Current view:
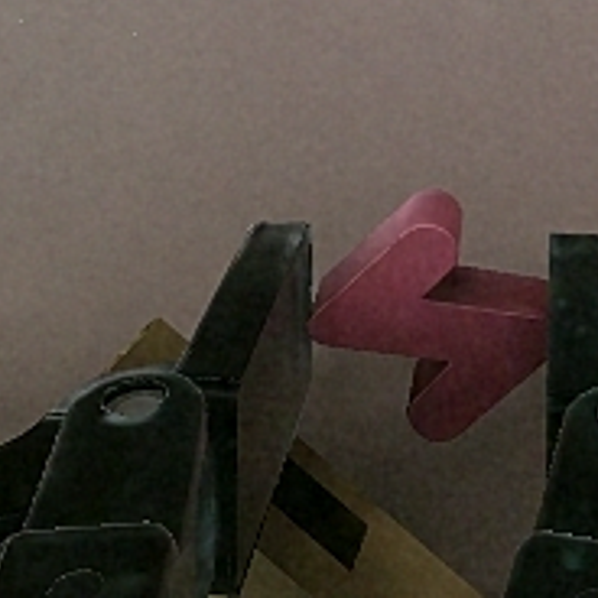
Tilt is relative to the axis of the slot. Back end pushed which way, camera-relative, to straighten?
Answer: Away from the camera.
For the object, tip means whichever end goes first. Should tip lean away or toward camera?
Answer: toward
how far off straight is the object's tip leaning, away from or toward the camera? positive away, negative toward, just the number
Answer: +5°
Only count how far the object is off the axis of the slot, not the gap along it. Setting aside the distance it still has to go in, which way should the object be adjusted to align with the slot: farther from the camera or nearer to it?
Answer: Nearer
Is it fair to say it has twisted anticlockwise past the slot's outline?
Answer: Yes
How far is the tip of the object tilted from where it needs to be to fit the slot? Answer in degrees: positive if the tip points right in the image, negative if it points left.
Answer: -7°
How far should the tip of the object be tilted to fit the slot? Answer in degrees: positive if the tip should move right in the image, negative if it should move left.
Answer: +7°
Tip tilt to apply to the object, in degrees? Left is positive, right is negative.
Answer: -7°
